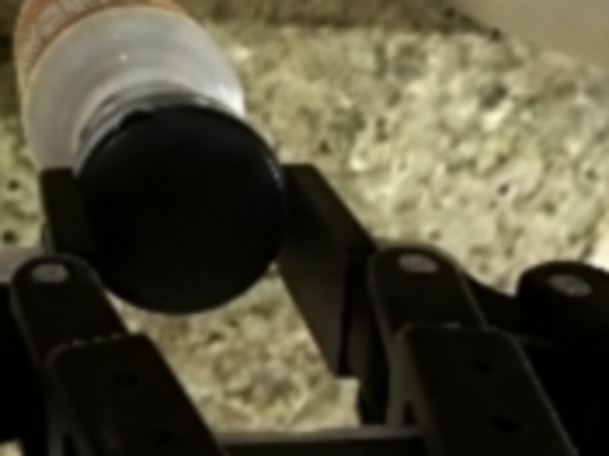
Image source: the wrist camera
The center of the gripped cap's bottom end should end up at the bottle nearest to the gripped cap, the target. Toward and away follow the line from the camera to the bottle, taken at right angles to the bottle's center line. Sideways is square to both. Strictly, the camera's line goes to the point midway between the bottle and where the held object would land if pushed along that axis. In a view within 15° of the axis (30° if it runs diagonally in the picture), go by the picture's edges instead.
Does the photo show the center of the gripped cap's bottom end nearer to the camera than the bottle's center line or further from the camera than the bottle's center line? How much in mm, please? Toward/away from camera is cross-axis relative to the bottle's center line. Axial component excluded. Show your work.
Leading end at [169, 190], bottle at [154, 156]
Gap along the axis ≈ 5.5 mm
Pushed straight on, it lands at [164, 179]
Its miss has a component of 24.7 px further from the camera
Scale that way ≈ 4.61 px/mm
Offset = 24.7 / 4.61 = 5.4 mm
So: further, 5.4 mm

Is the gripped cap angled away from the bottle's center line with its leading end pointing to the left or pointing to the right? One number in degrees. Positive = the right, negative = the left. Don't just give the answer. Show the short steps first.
Leading end at [169, 190]
10 mm back along its center line: [178, 208]
If it were straight, that would be at [180, 211]
The difference has a component of 0.2 px to the left
At about 5.43 px/mm, that's 0.2 / 5.43 = 0.0 mm
Its tail end leans asin(0.0 / 10) = 0° that way
So: 0

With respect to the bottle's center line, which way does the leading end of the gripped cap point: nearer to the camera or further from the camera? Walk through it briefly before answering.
If it were straight, the gripped cap would be seen about 26° from end-on
It's seen about 21° from end-on
Its tail end leans 26 - 21 = 5° nearer to the camera, so its leading end points further from the camera
So: further
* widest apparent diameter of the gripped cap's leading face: 206 px
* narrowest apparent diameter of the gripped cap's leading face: 194 px
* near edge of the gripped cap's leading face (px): [124, 100]
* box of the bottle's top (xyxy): [75, 80, 231, 230]
